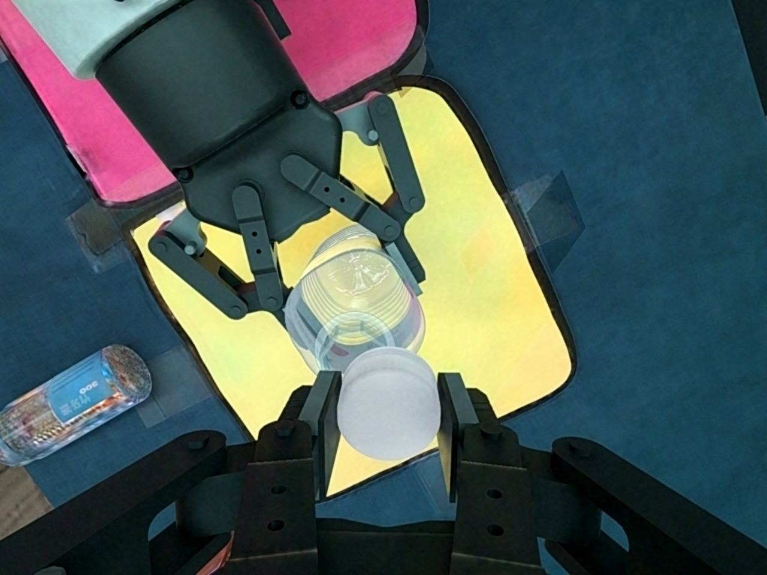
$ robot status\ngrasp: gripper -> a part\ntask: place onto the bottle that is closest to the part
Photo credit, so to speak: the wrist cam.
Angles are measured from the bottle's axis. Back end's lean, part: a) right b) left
b

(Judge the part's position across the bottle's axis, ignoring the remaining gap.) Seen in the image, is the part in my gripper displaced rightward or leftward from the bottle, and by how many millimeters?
Rightward, 11.5 mm

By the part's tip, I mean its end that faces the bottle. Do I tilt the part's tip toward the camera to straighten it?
No.

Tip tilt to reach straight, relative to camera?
6° away from the camera.

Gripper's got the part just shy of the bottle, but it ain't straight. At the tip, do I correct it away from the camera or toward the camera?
Away

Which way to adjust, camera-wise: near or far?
Near.
